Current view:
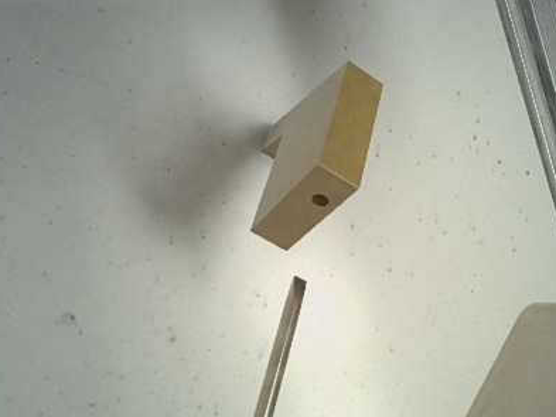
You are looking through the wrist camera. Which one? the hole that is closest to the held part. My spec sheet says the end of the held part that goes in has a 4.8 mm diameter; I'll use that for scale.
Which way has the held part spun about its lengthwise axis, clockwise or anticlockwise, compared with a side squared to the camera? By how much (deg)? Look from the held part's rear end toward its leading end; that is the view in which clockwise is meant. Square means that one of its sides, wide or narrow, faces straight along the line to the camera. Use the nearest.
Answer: Hard to tell from this view: probably between 41° clockwise and 7° clockwise. I'd look again from closer, or from another side.

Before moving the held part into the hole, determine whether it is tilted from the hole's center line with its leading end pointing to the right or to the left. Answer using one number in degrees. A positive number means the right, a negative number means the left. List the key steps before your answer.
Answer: Leading end at (300, 278)
30 mm back along its center line: (276, 368)
If it were straight, that would be at (275, 368)
The difference has a component of 0.1 px to the right
At about 3.74 px/mm, that's 0.1 / 3.74 = 0.0 mm
Its rear end leans asin(0.0 / 30) = 0° that way
=> 0

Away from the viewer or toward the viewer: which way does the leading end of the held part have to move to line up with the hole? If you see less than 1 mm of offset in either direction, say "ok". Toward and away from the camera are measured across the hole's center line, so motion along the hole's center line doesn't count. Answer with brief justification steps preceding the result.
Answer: Leading end at (300, 278), hole at (320, 200)
Gap along the axis ≈ 29.9 mm
Pushed straight in, it lands at (320, 203)
Its miss has a component of 3.0 px away from the viewer
Scale that way ≈ 2.06 px/mm
Offset = 3.0 / 2.06 = 1.5 mm
=> Toward
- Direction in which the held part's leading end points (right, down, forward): [0.20, -0.80, 0.57]
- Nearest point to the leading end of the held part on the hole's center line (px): (299, 275)
